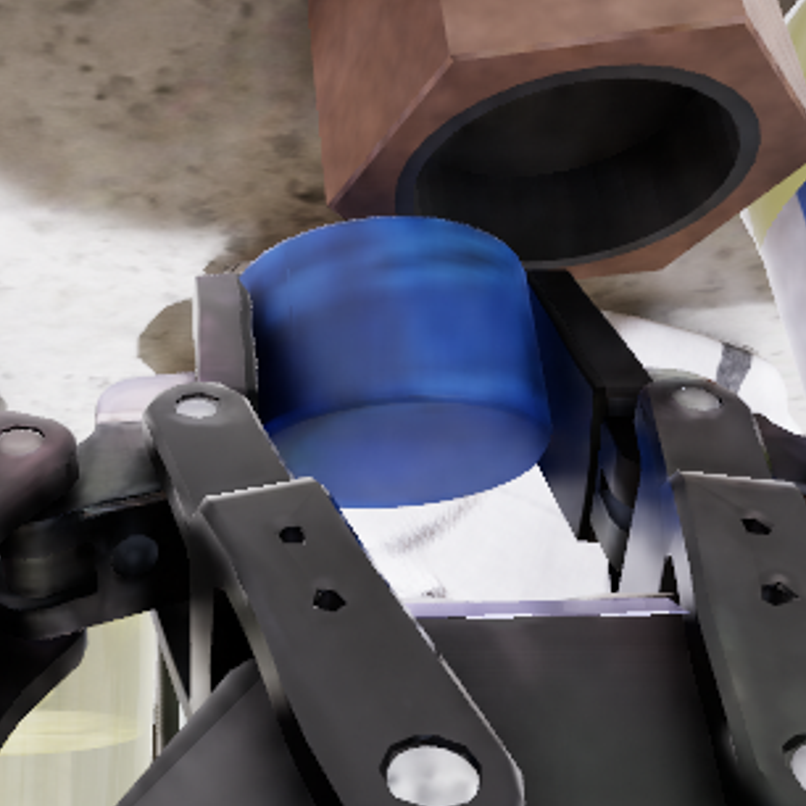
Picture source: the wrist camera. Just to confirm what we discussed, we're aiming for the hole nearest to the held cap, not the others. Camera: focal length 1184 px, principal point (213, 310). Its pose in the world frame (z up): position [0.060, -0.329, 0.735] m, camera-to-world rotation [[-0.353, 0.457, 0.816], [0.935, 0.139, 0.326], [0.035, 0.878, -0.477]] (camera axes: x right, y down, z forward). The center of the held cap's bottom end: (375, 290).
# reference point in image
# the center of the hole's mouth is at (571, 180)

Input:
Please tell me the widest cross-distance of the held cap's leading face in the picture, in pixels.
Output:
294 px
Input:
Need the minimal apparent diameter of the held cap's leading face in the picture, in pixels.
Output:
139 px
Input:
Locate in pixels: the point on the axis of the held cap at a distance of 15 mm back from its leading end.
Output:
(385, 385)
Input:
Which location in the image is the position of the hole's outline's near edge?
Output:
(570, 83)
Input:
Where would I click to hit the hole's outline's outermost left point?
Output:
(413, 208)
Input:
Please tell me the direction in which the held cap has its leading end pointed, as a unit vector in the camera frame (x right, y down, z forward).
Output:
[-0.02, -0.88, 0.47]
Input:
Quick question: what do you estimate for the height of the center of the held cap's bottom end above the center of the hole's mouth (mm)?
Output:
7 mm
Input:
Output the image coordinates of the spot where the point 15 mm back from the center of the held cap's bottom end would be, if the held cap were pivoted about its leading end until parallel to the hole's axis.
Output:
(386, 384)
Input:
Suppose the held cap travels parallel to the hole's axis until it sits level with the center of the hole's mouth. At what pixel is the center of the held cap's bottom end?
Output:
(370, 246)
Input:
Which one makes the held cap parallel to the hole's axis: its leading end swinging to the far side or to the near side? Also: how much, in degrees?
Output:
0 degrees
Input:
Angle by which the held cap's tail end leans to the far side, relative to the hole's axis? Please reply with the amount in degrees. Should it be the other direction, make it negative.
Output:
0
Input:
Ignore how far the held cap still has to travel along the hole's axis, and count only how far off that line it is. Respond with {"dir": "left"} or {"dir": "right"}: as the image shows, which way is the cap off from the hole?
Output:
{"dir": "left"}
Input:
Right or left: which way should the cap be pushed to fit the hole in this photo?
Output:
It should be pushed to the right.
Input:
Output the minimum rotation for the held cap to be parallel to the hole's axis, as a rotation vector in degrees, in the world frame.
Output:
[0, -1, 0]
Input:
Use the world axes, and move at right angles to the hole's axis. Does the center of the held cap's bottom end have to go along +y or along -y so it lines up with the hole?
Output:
+y
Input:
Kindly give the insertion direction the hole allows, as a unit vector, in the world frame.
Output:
[0.00, 0.00, -1.00]
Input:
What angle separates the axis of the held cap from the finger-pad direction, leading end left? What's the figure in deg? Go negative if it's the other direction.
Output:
0
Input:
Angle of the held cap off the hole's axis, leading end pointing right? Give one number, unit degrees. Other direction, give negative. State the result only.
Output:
1
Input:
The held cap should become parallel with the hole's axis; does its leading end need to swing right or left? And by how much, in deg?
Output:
left, 1 degree
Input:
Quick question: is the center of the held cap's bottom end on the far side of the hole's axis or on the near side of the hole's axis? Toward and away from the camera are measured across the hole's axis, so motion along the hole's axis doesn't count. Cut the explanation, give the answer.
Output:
far side
